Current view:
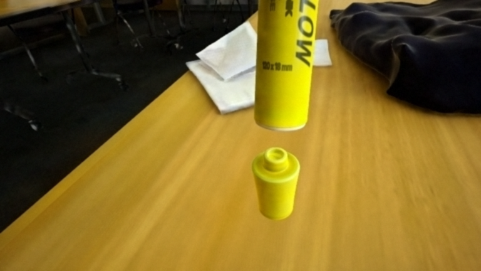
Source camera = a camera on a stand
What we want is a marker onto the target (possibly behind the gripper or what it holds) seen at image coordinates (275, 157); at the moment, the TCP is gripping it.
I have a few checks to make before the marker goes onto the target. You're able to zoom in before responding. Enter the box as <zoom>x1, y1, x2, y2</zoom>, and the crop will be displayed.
<zoom>210, 40, 380, 210</zoom>
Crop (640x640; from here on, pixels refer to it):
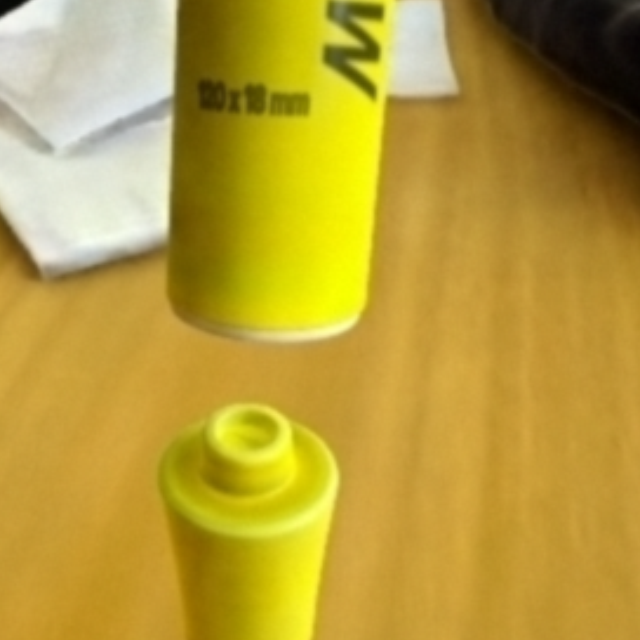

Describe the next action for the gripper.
Swing the marker's tail end 3 degrees left and 14 degrees toward the camera, pivoting on its lower end. Shift the marker 1.6 mm left and 1.1 mm toward the camera. Then slide it straight on.
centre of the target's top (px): (246, 443)
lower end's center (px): (263, 310)
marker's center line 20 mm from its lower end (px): (278, 89)
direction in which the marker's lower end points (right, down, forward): [-0.01, 0.92, 0.38]
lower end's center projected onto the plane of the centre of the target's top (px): (261, 436)
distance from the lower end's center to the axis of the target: 1.9 mm
